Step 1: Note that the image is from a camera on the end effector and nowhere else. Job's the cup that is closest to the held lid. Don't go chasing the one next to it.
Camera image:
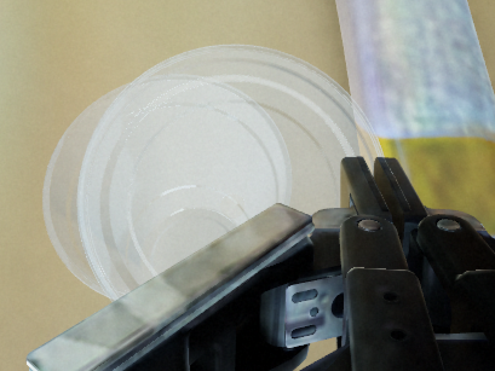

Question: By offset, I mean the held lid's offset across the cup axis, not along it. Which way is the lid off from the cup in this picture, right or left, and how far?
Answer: Right, 19.5 mm

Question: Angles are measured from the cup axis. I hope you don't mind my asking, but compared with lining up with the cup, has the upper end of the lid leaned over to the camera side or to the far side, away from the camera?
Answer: Camera side

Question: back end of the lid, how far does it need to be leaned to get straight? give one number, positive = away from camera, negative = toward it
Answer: +33°

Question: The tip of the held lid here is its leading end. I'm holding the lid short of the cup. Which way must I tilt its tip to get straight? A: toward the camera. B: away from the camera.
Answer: A

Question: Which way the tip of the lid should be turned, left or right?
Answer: It should be turned to the left.

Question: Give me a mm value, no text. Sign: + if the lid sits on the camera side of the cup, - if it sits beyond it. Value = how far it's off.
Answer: 26.1

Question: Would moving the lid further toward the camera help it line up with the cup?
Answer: No

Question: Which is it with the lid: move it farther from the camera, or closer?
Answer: Move it farther from the camera, 26.1 mm.
